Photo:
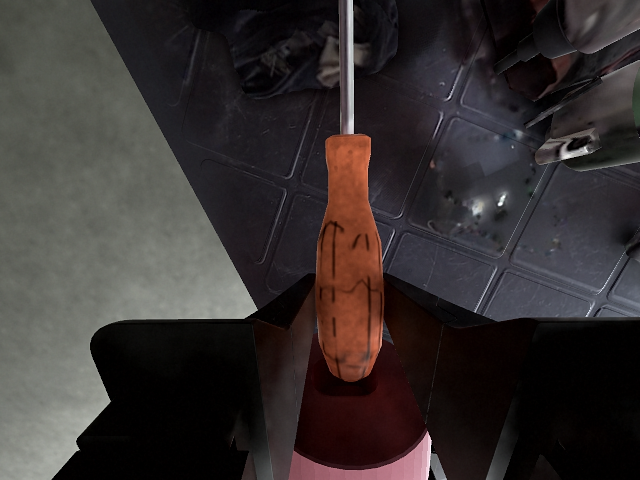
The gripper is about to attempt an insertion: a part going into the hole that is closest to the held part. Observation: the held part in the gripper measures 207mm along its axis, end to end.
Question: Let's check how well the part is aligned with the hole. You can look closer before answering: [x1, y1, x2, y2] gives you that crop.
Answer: [210, 140, 550, 480]
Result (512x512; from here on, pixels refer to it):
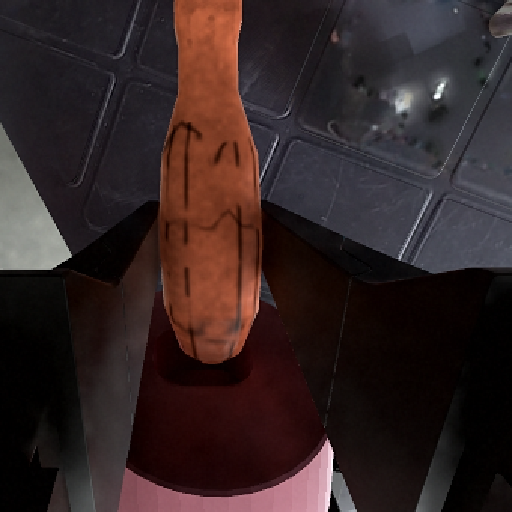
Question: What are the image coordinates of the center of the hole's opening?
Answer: (201, 352)
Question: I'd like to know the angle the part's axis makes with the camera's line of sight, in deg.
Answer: 52°
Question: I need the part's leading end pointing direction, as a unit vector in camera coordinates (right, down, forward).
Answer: [0.02, 0.99, 0.11]
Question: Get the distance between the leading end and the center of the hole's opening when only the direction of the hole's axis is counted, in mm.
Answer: 1.0 mm
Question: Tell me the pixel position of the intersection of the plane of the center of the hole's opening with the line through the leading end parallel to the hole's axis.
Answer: (210, 354)
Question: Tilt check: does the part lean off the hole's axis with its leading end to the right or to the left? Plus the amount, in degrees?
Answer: 0°
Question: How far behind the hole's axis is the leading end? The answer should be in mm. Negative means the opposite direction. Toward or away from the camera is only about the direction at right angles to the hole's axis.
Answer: -0.6
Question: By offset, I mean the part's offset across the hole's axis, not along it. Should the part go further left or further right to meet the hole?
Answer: left
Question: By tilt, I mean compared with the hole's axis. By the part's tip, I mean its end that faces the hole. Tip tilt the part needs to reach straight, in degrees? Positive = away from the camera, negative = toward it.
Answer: +3°
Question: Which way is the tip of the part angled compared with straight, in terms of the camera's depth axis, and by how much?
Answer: Toward the camera, 3°
